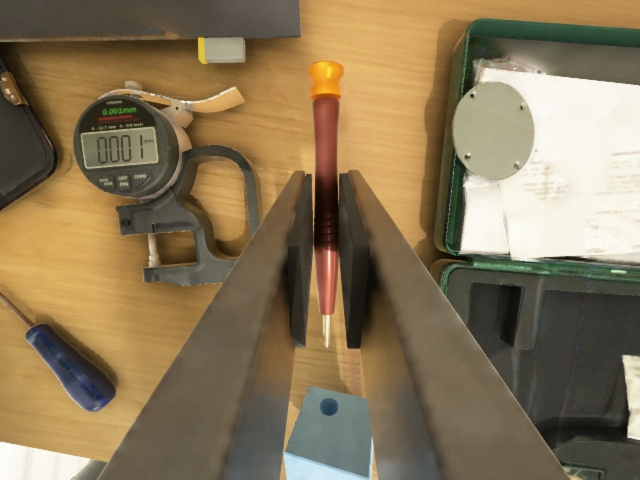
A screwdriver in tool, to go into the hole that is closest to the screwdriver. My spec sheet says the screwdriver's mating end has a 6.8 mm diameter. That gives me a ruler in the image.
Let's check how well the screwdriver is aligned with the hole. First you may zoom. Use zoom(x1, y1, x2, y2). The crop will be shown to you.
zoom(200, 250, 370, 420)
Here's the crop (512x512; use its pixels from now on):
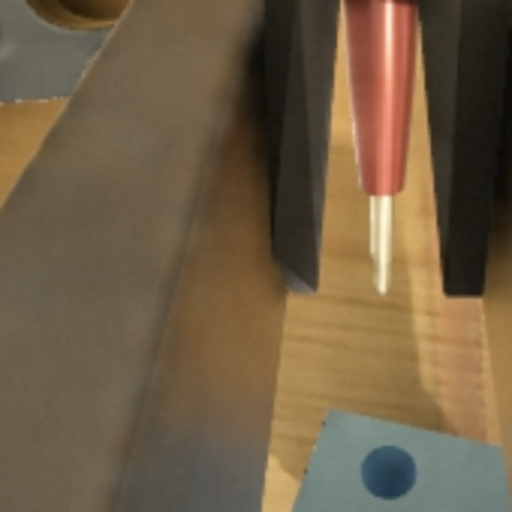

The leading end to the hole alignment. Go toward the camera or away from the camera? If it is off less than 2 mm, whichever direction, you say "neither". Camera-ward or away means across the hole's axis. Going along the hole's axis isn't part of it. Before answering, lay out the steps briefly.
Leading end at (382, 296), hole at (388, 471)
Gap along the axis ≈ 31.5 mm
Pushed straight in, it lands at (387, 453)
Its miss has a component of 18.3 px away from the camera
Scale that way ≈ 5.83 px/mm
Offset = 18.3 / 5.83 = 3.1 mm
Final answer: Toward

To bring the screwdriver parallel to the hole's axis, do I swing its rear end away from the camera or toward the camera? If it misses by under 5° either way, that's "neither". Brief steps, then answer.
Leading end at (382, 296)
30 mm back along its center line: (382, 117)
If it were straight, that would be at (377, 119)
The difference has a component of 1.9 px away from the camera
At about 3.62 px/mm, that's 1.9 / 3.62 = 0.5 mm
Its rear end leans asin(0.5 / 30) = 1° that way, so its leading end points toward the camera
Final answer: neither

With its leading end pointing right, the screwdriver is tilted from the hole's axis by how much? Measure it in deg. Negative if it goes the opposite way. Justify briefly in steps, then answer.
Leading end at (382, 296)
30 mm back along its center line: (382, 117)
If it were straight, that would be at (377, 119)
The difference has a component of 4.8 px right
At about 7.24 px/mm, that's 4.8 / 7.24 = 0.7 mm
Its rear end leans asin(0.7 / 30) = 1° that way, so its leading end points left
Final answer: -1

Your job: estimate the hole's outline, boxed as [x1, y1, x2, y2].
[360, 445, 416, 499]

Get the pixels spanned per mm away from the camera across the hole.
6.0

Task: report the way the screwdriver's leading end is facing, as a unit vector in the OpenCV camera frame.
[0.01, 0.96, 0.29]

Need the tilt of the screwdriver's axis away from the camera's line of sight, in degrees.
49°

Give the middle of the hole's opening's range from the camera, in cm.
14.3 cm

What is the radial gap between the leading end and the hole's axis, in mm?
3.1 mm
